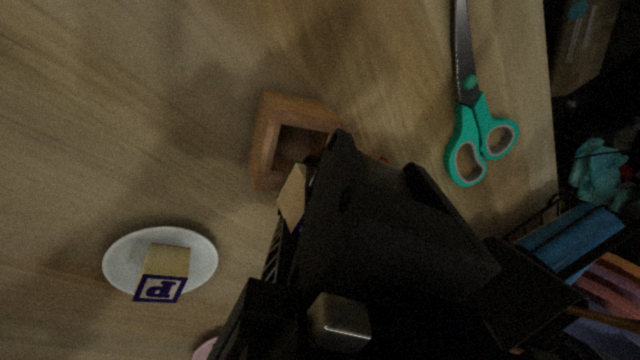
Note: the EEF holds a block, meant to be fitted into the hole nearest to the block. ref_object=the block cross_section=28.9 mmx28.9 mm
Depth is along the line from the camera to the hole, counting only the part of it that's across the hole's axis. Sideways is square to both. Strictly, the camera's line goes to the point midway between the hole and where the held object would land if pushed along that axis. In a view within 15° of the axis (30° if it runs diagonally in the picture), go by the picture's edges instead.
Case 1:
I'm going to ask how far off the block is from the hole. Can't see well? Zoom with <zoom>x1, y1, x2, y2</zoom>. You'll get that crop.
<zoom>230, 130, 370, 270</zoom>
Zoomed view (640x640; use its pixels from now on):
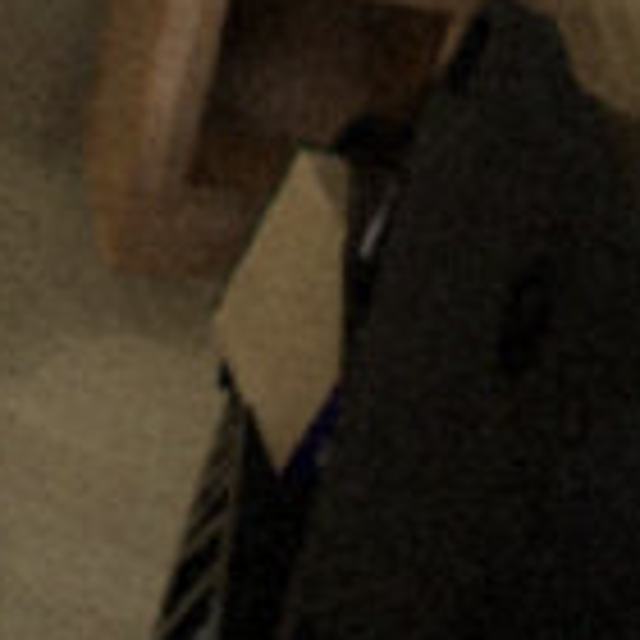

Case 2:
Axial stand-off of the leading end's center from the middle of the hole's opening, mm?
9.4 mm

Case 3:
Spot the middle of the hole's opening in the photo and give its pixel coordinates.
(319, 100)

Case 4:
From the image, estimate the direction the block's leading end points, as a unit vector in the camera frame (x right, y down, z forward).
[-0.38, -0.63, 0.68]

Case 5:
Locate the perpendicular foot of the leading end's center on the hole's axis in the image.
(337, 132)

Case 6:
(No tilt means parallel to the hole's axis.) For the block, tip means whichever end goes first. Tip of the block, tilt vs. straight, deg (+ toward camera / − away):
8.6°

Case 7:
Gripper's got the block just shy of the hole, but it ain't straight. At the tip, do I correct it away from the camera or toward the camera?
Away

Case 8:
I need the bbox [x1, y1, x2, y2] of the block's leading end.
[207, 144, 476, 335]

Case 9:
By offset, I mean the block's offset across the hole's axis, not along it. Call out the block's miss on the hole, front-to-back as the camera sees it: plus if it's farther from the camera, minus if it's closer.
+17.0 mm

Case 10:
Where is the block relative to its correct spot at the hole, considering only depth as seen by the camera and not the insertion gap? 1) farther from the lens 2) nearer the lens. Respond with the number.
1

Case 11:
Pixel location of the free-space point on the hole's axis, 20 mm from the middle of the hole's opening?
(361, 174)

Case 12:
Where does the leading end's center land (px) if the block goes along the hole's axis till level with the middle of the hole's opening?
(325, 212)

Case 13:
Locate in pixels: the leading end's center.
(343, 248)

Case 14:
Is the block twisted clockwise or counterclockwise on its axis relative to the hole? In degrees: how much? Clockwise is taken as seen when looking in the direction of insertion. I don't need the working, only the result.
clockwise, 9.5 degrees

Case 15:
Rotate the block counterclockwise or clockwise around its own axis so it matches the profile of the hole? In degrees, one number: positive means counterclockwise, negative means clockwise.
+9.5

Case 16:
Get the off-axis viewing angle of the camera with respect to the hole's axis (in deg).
30.9 degrees

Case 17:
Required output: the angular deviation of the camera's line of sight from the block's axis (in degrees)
46.3 degrees
